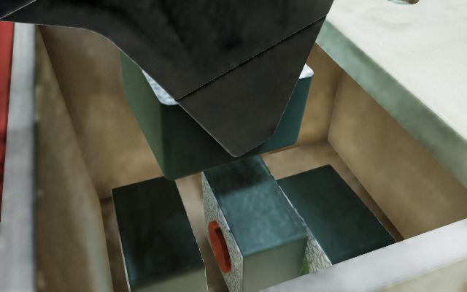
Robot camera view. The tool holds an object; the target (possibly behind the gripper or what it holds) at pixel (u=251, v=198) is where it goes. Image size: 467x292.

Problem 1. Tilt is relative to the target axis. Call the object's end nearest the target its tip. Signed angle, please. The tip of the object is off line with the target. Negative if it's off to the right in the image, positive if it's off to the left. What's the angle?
5.2°
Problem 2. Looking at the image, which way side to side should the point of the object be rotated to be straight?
Right
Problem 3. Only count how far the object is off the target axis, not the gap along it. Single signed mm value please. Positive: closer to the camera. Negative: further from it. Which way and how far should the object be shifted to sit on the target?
6.1
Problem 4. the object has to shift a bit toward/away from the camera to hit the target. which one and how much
toward, 6.1 mm
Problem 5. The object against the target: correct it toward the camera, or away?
toward the camera
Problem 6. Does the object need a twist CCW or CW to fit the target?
It needs a 4.7° twist CW.
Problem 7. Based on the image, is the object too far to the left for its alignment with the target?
Yes
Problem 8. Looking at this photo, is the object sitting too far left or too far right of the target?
It's sitting too far left.
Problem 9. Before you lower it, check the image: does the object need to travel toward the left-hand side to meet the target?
No
